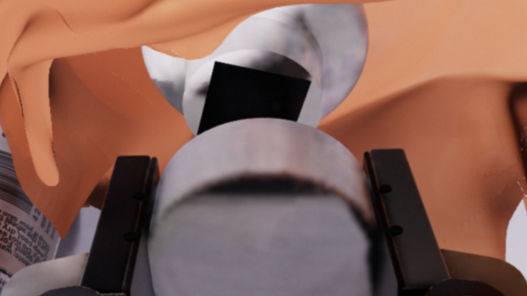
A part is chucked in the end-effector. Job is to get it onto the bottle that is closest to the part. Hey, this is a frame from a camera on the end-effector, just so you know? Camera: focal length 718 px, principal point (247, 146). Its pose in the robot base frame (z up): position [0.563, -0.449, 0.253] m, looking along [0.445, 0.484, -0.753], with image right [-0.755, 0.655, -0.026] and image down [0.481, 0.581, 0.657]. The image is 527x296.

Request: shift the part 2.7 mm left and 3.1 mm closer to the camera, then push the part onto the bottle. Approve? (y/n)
No. That move goes the wrong way. Swing the part's back end 7° farther from the camera, pivoting on its leading end. Shift the part 2.7 mm left and 3.1 mm farther from the camera. Then push it straight on.

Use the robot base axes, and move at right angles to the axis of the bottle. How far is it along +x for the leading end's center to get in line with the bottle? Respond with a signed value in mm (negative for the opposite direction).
+4.1

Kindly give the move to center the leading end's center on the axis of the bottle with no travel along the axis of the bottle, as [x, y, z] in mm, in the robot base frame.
[4.1, 0.6, 0.0]

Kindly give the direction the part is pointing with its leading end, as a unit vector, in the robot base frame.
[0.09, 0.09, -0.99]

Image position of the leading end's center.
(263, 209)

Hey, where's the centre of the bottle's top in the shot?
(252, 108)

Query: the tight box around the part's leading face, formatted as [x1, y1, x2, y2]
[155, 118, 371, 286]

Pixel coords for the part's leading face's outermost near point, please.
(266, 117)

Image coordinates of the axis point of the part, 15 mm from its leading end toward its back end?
(263, 267)

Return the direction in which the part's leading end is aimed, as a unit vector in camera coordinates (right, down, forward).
[0.02, -0.56, 0.83]

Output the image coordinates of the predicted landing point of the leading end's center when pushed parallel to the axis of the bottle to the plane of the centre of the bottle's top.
(264, 97)

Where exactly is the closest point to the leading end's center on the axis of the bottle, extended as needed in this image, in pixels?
(248, 221)
